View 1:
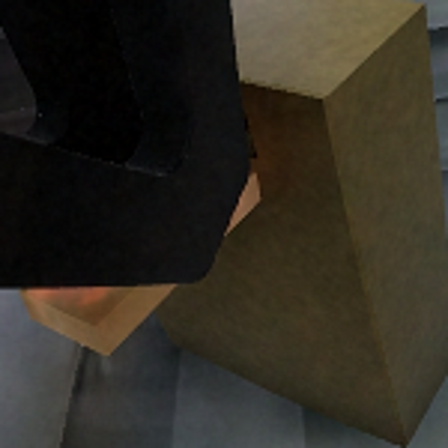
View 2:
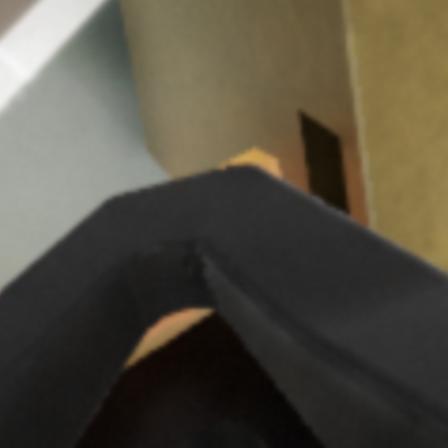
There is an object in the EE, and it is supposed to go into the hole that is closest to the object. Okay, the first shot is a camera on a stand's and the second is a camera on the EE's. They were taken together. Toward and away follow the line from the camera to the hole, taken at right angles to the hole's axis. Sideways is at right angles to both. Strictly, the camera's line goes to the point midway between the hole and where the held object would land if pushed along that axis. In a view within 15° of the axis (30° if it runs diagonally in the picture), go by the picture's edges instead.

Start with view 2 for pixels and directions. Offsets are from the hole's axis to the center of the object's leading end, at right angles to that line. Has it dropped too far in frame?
No

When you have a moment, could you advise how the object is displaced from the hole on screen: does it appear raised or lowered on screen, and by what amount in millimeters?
Raised, 1.2 mm

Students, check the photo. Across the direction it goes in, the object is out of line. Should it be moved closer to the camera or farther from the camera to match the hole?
Closer

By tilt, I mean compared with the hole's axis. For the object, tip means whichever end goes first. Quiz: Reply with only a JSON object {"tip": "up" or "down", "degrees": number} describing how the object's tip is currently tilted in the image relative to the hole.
{"tip": "up", "degrees": 10.1}

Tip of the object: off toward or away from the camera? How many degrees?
Away, 4.0°
